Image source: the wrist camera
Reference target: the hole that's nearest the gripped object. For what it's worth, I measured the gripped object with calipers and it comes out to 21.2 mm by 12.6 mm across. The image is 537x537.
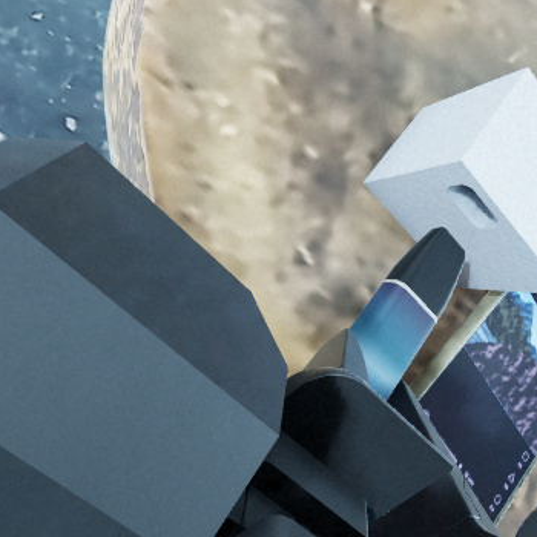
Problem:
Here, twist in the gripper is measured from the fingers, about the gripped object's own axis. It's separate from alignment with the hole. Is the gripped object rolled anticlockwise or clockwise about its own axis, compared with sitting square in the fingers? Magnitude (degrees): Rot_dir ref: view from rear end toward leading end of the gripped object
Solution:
1° clockwise
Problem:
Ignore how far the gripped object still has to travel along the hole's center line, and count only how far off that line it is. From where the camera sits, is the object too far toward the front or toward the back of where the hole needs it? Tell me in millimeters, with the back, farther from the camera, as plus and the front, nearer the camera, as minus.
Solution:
+2.4 mm
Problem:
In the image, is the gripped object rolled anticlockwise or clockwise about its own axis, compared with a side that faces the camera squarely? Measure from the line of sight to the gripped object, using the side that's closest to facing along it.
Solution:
clockwise
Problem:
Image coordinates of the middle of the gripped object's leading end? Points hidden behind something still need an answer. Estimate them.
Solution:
(451, 240)
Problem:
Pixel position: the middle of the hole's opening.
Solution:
(472, 207)
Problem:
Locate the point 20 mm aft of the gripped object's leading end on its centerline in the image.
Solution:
(421, 284)
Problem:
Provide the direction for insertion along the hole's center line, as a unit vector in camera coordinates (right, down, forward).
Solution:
[0.56, -0.72, 0.41]
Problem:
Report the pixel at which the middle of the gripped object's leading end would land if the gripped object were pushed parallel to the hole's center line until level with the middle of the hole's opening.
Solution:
(471, 210)
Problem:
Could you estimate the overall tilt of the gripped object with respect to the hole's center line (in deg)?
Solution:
1
